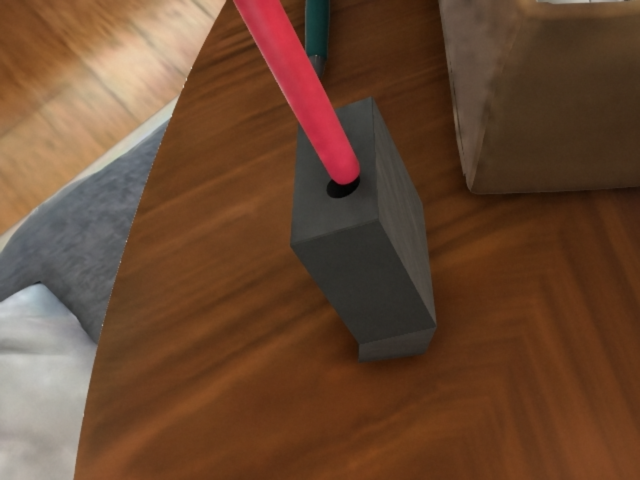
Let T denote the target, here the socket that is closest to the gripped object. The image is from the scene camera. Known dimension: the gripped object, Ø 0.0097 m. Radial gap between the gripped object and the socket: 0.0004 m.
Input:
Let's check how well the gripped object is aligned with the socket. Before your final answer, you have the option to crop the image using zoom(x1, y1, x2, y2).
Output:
zoom(270, 90, 410, 230)
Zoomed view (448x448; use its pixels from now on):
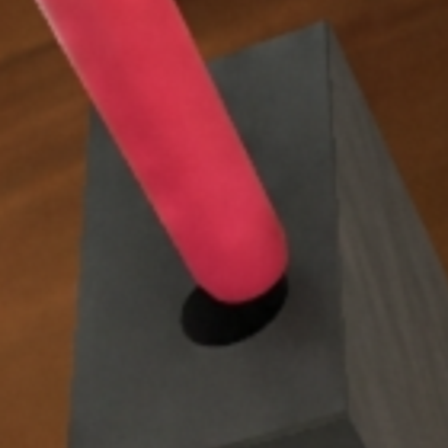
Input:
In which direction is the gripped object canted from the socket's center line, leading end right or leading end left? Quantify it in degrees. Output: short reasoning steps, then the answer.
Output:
Leading end at (250, 277)
20 mm back along its center line: (163, 110)
If it were straight, that would be at (158, 111)
The difference has a component of 4.3 px right
At about 12.17 px/mm, that's 4.3 / 12.17 = 0.4 mm
Its rear end leans asin(0.4 / 20) = 1° that way, so its leading end points left
=> Left, 1 deg
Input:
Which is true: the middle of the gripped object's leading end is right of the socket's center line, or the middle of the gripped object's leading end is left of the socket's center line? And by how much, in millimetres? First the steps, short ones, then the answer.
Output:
Leading end at (250, 277), socket at (234, 302)
Gap along the axis ≈ 1.3 mm
Pushed straight in, it lands at (256, 287)
Its miss has a component of 26.7 px right
Scale that way ≈ 11.27 px/mm
Offset = 26.7 / 11.27 = 2.4 mm
=> Right, 2.4 mm
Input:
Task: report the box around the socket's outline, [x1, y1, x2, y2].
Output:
[180, 259, 288, 347]
